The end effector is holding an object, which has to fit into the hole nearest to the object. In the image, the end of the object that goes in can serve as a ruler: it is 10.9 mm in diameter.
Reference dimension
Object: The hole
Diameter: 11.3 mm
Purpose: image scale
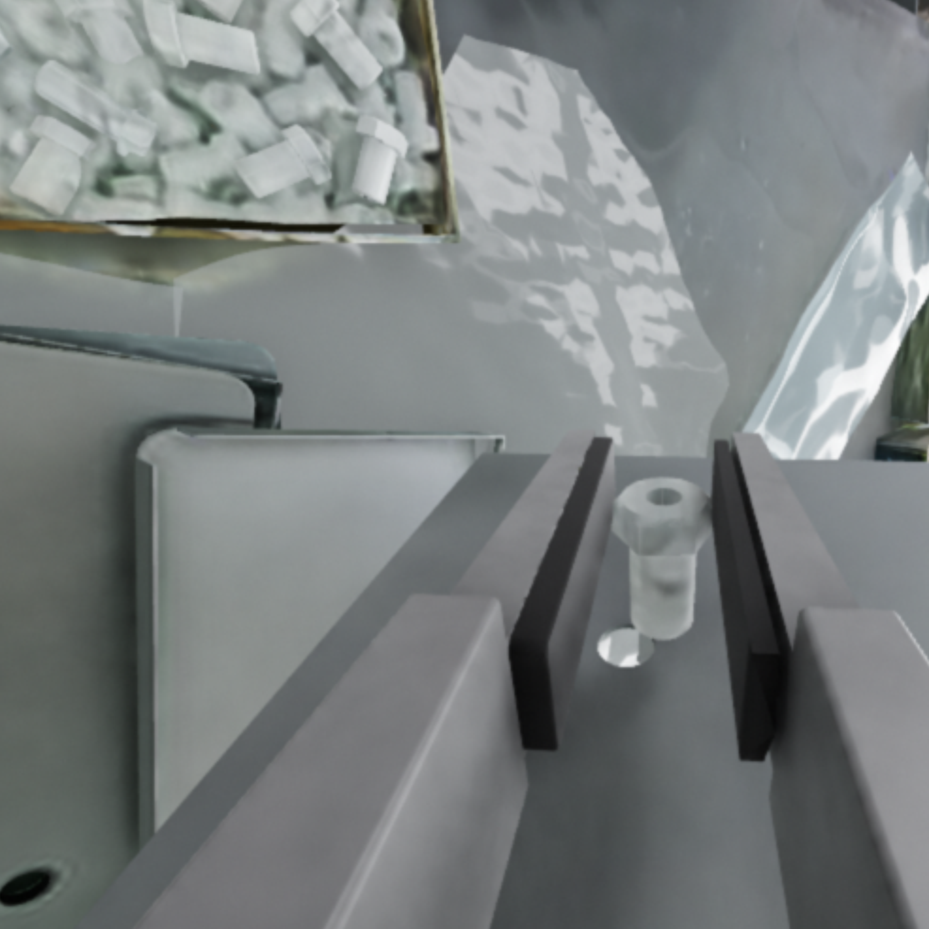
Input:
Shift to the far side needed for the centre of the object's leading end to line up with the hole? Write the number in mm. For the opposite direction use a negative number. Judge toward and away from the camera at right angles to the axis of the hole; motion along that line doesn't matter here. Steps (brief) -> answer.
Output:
Leading end at x=661, y=619, hole at x=626, y=645
Gap along the axis ≈ 11.4 mm
Pushed straight in, it lands at x=661, y=666
Its miss has a component of 22.0 px to the near side
Scale that way ≈ 3.91 px/mm
Offset = 22.0 / 3.91 = 5.6 mm
=> 5.6
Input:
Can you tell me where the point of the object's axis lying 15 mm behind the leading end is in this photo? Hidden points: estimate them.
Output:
x=663, y=549
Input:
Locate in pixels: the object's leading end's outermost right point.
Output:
x=692, y=619
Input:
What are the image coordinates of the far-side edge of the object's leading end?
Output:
x=660, y=599
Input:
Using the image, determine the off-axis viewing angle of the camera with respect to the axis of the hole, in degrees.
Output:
45
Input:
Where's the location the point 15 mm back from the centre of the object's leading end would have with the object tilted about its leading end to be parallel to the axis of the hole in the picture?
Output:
x=662, y=550
